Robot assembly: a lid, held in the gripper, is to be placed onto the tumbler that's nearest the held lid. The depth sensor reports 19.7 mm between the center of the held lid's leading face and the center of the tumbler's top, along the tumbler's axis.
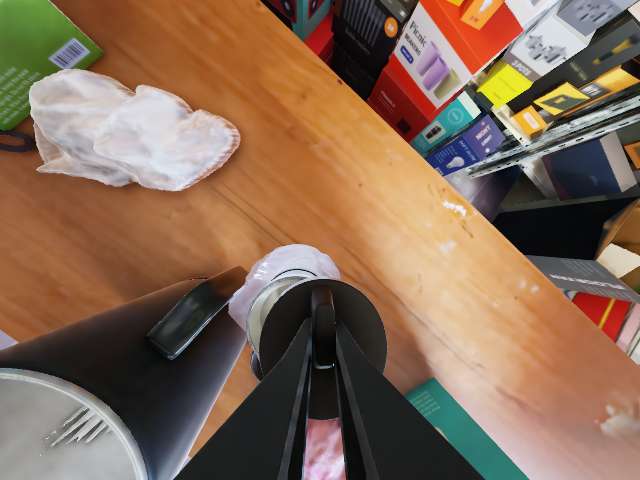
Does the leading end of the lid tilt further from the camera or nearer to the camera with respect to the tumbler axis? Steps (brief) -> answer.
If it were straight, the lid would be seen about 28° from end-on
It's seen about 14° from end-on
Its tail end leans 28 - 14 = 14° nearer to the camera, so its leading end points further from the camera
=> further
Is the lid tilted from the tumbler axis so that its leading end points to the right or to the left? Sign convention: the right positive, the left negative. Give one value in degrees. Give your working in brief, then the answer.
Leading end at [322, 336]
30 mm back along its center line: [326, 352]
If it were straight, that would be at [329, 368]
The difference has a component of 1.4 px to the left
At about 2.09 px/mm, that's 1.4 / 2.09 = 0.7 mm
Its tail end leans asin(0.7 / 30) = 1° that way, so its leading end points to the right
=> 1
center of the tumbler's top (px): [295, 324]
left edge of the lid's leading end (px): [262, 343]
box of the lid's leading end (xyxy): [262, 276, 379, 404]
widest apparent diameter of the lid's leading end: 129 px
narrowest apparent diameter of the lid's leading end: 117 px
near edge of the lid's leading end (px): [317, 276]
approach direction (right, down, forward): [-0.10, -0.02, 0.99]
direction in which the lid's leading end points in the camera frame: [-0.06, 0.23, 0.97]
